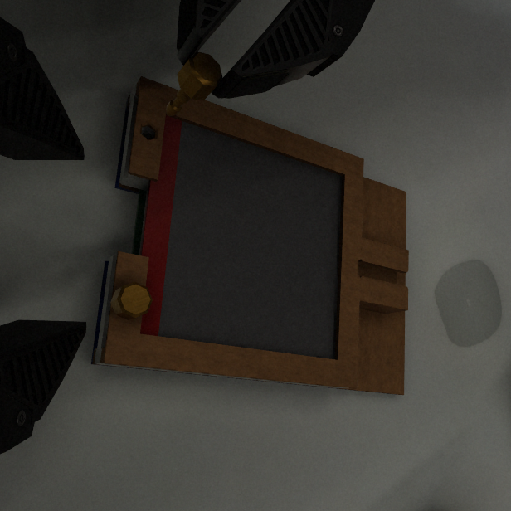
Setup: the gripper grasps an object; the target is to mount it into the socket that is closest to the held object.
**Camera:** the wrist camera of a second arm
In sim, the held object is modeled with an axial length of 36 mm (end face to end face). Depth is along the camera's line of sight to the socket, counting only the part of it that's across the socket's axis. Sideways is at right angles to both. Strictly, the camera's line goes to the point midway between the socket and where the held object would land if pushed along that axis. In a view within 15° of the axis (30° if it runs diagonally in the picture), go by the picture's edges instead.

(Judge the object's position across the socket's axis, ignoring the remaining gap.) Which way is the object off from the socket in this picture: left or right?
right

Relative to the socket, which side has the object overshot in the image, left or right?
Right

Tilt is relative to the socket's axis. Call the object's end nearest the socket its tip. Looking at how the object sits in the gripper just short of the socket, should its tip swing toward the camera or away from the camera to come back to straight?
Its tip should swing 8° away from the camera.

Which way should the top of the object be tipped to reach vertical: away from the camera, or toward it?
toward
